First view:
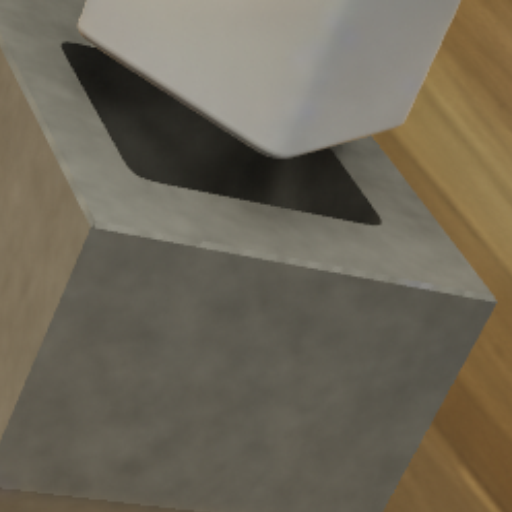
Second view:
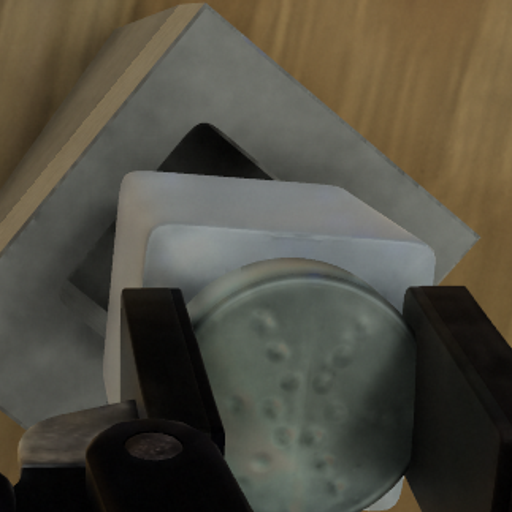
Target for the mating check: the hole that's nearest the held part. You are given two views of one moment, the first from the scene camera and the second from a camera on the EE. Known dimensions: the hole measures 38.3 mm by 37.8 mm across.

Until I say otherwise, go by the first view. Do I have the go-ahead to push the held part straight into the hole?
Not yet. Twist the held part 34.7 degrees clockwise, as seen from its tail end. Then guide it straight in.
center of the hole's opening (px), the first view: (218, 131)
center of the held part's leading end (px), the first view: (240, 84)
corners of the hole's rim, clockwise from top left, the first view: (55, 38), (290, 92), (388, 229), (133, 177)
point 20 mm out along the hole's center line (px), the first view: (276, 1)
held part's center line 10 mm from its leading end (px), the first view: (268, 18)
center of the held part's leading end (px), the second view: (222, 287)
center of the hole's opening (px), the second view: (215, 280)
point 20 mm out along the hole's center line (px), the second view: (232, 304)
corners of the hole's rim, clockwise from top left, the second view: (202, 114), (381, 264), (228, 437), (51, 295)
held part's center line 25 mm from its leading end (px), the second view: (246, 324)
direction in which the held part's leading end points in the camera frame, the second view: [0.00, -0.24, 0.97]
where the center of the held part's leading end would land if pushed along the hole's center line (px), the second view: (216, 278)
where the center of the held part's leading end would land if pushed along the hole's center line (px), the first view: (219, 132)
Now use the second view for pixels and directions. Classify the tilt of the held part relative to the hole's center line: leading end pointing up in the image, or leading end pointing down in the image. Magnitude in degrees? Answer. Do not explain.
1.4 degrees up
